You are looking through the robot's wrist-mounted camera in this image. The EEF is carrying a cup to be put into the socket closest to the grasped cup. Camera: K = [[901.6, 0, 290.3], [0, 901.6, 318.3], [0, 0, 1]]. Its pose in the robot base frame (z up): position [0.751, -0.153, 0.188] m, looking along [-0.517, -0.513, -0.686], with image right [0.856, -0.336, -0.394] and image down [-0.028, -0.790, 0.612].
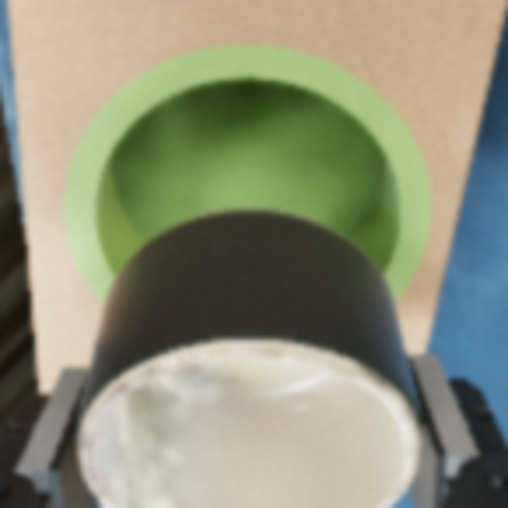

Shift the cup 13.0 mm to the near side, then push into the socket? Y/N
No. Swing the cup's tail end 9 deg to the near side, pivoting on its leading end. Then make that move, and push it straight in.

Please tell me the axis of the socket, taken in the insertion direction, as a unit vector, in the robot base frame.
[-0.44, 0.06, -0.90]

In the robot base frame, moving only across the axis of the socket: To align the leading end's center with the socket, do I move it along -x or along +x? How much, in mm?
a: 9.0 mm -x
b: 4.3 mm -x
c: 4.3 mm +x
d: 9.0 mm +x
c

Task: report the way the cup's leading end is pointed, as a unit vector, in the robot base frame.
[-0.38, 0.20, -0.90]

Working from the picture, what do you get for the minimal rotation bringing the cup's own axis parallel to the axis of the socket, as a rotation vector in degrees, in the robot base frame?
[-7, 3, 4]
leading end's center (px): (250, 298)
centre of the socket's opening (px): (249, 225)
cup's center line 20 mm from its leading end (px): (250, 371)
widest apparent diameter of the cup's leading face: 241 px
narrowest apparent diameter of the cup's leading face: 175 px
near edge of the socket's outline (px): (248, 78)
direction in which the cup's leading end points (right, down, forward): [-0.03, -0.70, 0.71]
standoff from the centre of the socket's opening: 6.9 mm
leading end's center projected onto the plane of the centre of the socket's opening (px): (250, 279)
